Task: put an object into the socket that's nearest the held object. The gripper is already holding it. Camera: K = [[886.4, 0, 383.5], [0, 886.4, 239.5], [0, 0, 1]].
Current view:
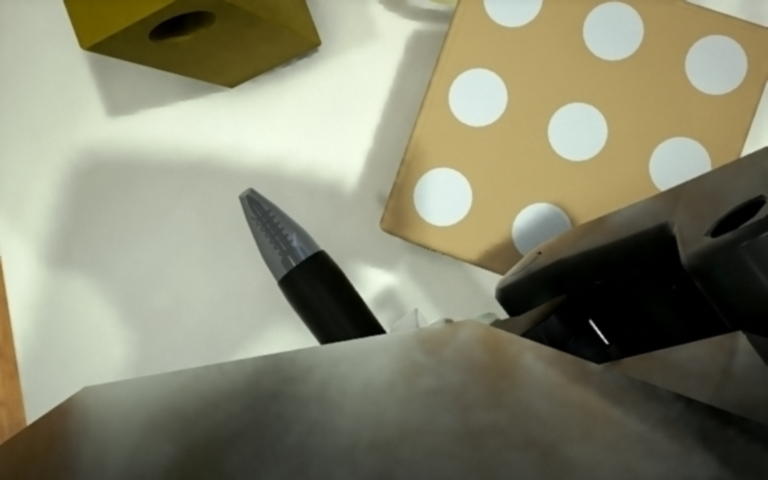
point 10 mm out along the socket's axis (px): (200, 75)
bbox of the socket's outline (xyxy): [148, 11, 216, 43]
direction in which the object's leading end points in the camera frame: [-0.60, -0.79, 0.12]
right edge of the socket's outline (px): (216, 16)
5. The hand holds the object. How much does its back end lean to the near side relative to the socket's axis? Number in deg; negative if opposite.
+5
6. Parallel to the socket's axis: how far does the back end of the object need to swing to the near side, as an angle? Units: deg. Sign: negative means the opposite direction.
-5
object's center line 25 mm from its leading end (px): (323, 297)
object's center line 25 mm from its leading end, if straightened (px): (291, 316)
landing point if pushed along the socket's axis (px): (183, 28)
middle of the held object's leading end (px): (245, 192)
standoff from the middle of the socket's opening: 34 mm
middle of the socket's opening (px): (182, 27)
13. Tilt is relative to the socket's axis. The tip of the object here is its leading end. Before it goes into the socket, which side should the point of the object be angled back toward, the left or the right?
It should be angled back toward the right.
